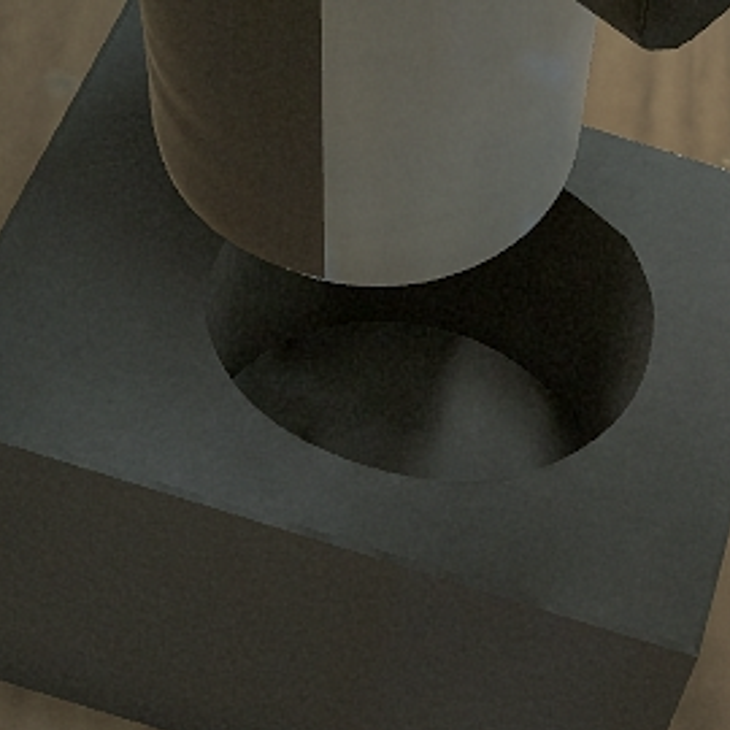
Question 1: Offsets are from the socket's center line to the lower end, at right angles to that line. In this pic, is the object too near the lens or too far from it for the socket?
Too far
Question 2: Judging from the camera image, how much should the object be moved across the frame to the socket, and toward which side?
11 mm toward the right
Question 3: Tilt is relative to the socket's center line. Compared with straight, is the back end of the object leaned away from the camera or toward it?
Toward the camera
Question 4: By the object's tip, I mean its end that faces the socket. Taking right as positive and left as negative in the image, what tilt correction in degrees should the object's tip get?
-5°
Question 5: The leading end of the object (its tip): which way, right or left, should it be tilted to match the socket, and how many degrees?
Left, 5°
